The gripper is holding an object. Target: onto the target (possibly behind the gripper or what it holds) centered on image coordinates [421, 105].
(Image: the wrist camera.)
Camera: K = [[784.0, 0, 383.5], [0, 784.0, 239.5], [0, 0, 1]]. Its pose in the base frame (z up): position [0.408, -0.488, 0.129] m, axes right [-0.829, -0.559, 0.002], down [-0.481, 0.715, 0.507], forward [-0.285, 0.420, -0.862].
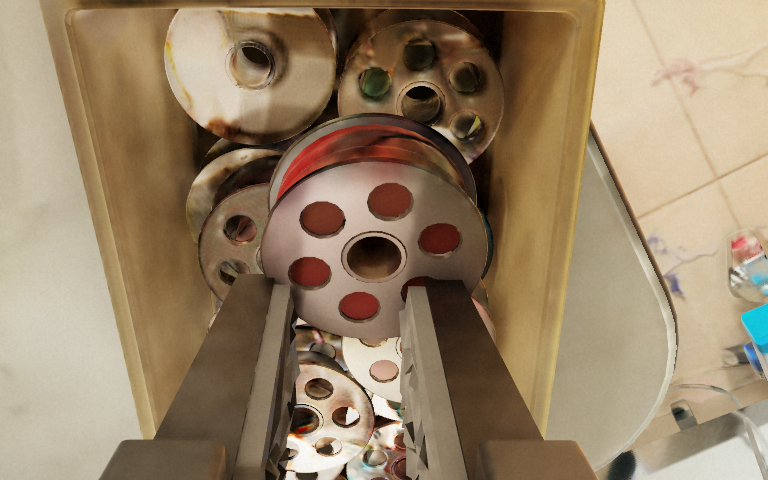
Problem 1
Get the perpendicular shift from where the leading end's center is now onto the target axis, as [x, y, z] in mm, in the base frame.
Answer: [-4.2, -6.7, 0.0]
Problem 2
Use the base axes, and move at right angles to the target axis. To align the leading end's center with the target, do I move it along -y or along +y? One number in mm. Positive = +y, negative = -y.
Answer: -7
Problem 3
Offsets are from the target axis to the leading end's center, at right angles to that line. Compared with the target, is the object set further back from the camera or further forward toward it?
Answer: Further back
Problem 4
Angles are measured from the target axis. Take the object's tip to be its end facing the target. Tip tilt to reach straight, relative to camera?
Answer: 6° away from the camera.
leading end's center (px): (372, 204)
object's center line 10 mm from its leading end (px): (374, 252)
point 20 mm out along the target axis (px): (427, 159)
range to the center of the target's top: 12.3 cm
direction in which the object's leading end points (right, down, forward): [-0.03, -0.60, 0.80]
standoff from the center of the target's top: 27 mm
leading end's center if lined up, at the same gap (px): (430, 181)
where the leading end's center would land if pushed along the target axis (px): (374, 124)
